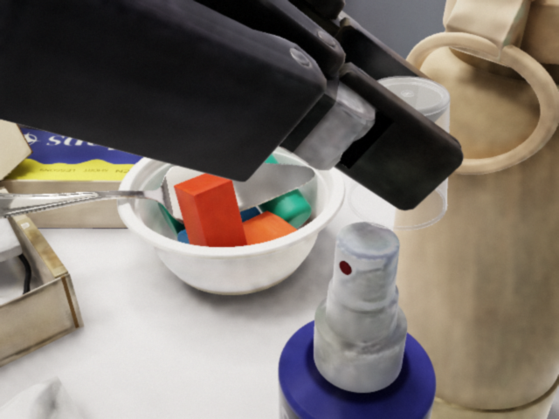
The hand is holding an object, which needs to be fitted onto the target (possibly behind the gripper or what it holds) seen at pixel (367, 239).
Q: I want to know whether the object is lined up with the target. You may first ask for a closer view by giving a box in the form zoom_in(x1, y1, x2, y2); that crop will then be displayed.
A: zoom_in(210, 0, 500, 290)
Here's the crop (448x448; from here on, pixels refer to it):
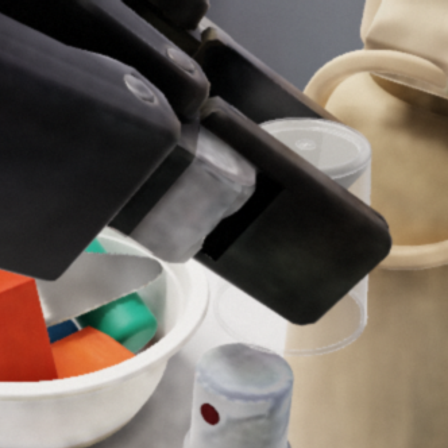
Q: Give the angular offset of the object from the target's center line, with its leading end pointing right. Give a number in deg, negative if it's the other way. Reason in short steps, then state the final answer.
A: Leading end at [289, 311]
30 mm back along its center line: [304, 159]
If it were straight, that would be at [306, 159]
The difference has a component of 2.4 px left
At about 6.24 px/mm, that's 2.4 / 6.24 = 0.4 mm
Its upper end leans asin(0.4 / 30) = 1° that way, so its leading end points right
Answer: 1
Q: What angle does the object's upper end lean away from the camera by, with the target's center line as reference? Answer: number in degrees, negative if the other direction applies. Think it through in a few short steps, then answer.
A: If it were straight, the object would be seen about 56° from end-on
It's seen about 56° from end-on
Its upper end leans 56 - 56 = 0°
Answer: 0
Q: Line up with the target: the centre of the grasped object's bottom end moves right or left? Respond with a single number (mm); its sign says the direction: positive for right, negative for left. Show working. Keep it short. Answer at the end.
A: Leading end at [289, 311], target at [243, 370]
Gap along the axis ≈ 6.2 mm
Pushed straight on, it lands at [285, 339]
Its miss has a component of 38.2 px right
Scale that way ≈ 5.61 px/mm
Offset = 38.2 / 5.61 = 6.8 mm
Answer: -6.8
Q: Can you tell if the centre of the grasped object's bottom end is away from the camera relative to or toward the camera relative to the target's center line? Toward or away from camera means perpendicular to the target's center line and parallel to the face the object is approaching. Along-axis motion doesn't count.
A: Away
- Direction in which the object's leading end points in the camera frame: [0.02, 0.82, 0.58]
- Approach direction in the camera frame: [0.01, 0.82, 0.58]
